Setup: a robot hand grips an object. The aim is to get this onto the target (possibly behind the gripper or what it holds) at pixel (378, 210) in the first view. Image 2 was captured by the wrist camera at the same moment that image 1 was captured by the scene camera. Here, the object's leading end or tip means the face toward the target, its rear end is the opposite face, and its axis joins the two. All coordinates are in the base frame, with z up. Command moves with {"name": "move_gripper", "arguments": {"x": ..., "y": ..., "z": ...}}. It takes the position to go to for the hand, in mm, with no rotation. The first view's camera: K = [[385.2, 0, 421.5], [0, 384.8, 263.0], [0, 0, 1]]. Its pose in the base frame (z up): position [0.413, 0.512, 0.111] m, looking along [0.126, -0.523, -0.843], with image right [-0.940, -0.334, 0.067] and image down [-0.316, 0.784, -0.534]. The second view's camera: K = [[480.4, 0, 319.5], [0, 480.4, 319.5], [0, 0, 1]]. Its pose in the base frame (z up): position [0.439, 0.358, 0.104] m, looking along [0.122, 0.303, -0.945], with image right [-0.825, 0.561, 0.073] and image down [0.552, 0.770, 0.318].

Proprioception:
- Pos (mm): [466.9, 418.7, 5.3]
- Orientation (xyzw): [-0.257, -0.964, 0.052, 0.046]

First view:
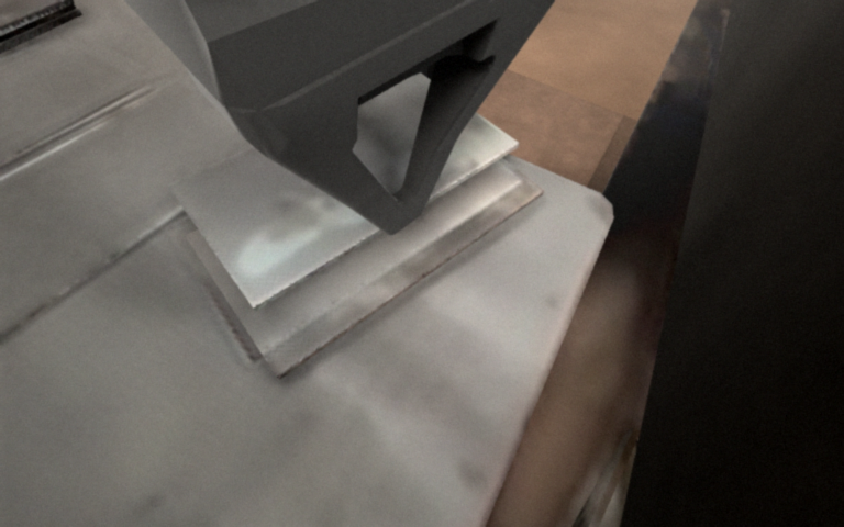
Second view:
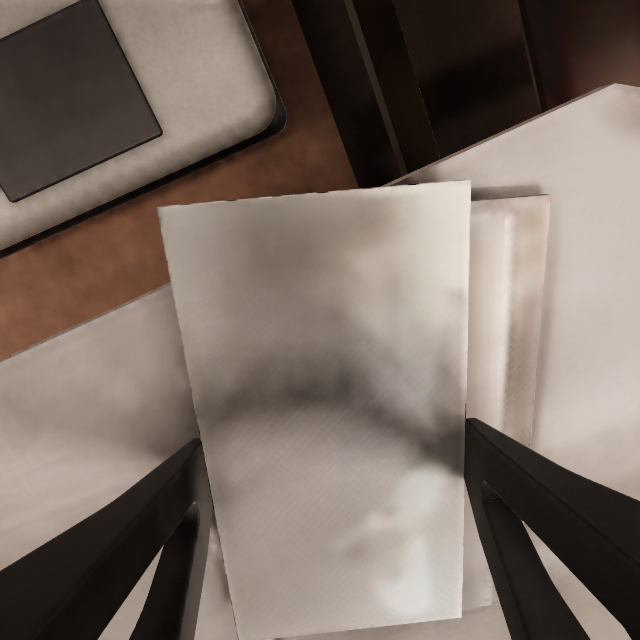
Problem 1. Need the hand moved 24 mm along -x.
{"name": "move_gripper", "arguments": {"x": 442.9, "y": 418.7, "z": 5.3}}
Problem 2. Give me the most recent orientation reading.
[-0.257, -0.964, 0.052, 0.046]
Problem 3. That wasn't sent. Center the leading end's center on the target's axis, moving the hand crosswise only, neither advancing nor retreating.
{"name": "move_gripper", "arguments": {"x": 452.4, "y": 432.4, "z": 5.3}}
